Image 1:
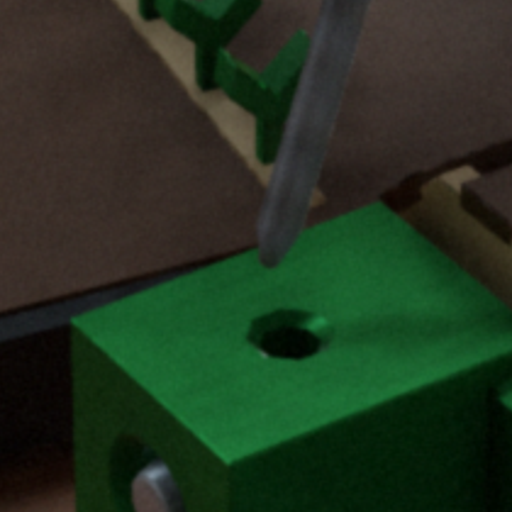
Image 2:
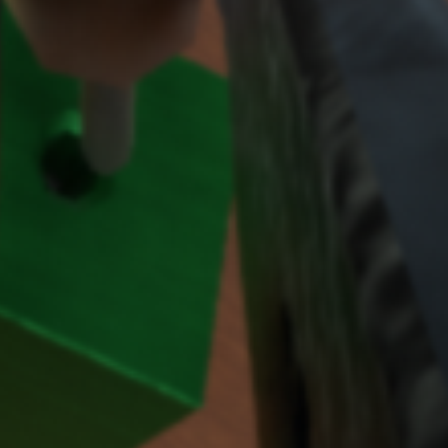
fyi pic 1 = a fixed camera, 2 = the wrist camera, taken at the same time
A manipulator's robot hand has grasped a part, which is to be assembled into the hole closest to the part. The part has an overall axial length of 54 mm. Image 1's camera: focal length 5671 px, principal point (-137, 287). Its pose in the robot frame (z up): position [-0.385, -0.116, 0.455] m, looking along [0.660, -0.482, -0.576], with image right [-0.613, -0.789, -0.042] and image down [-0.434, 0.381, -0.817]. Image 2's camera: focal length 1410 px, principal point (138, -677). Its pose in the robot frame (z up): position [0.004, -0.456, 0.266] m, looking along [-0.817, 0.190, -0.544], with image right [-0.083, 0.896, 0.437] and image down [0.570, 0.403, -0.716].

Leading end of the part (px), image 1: (267, 266)
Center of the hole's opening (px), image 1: (290, 334)
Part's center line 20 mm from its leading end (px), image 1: (326, 68)
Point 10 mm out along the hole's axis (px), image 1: (290, 248)
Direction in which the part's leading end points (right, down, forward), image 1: [-0.26, 0.93, 0.28]
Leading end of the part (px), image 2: (107, 165)
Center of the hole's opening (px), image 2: (75, 159)
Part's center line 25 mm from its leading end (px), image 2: (107, 29)
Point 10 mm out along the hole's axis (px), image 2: (122, 114)
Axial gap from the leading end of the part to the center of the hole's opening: 0.66 cm
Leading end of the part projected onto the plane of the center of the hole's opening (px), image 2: (76, 193)
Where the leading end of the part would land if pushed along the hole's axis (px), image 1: (267, 323)
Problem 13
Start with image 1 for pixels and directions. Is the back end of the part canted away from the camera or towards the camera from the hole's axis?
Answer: Away
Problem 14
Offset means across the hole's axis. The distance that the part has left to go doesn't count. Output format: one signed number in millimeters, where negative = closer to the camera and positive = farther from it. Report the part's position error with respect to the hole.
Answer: 1.8
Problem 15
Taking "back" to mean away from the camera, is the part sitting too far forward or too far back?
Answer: too far back
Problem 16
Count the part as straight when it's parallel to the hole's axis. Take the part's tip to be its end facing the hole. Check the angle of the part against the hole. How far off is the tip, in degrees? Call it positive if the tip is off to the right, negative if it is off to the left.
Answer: -16°
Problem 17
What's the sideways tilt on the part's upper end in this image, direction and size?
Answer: Right, 16°
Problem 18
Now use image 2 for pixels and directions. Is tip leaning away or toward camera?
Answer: away
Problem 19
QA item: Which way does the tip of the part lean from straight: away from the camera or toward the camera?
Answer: The tip leans 19° away from the camera.
